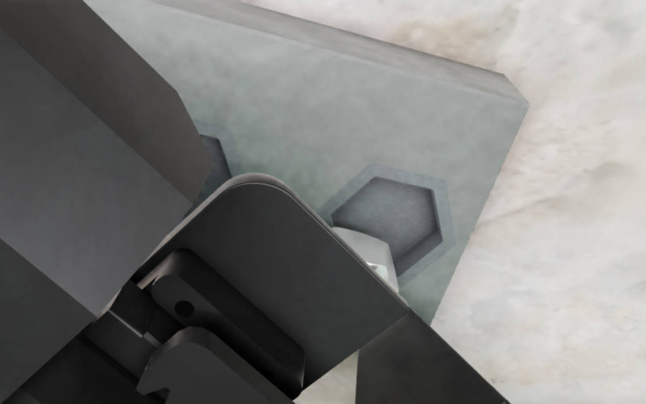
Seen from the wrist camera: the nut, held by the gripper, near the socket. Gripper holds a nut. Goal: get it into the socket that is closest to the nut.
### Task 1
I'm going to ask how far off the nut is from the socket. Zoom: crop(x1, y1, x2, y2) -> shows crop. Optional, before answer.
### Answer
crop(200, 40, 530, 370)
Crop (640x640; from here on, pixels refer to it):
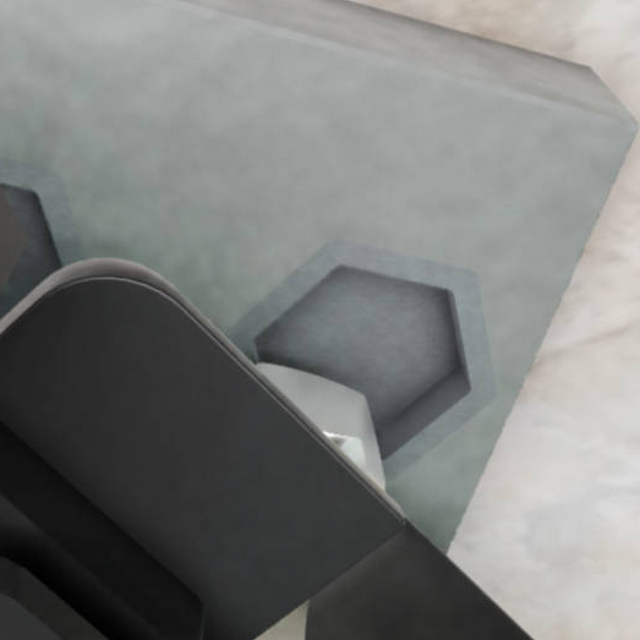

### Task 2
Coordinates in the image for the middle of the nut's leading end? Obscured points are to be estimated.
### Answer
(285, 445)

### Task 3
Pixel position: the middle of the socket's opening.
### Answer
(362, 366)

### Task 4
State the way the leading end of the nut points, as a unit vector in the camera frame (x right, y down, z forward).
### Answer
[0.13, -0.48, 0.87]

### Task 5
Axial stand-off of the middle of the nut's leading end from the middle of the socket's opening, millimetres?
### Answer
11.3 mm

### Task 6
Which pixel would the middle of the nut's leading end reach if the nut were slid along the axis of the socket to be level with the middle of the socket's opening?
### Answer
(279, 398)

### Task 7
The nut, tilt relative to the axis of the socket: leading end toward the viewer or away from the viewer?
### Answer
away

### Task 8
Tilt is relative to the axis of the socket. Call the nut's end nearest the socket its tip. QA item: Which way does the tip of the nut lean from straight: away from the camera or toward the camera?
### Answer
The tip leans 2° away from the camera.

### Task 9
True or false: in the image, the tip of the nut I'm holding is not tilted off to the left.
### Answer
True

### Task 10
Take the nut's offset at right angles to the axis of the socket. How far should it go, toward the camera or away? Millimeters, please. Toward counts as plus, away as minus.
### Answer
+2.6 mm

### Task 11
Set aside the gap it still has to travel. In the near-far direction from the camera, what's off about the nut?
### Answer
It's too far from the camera.
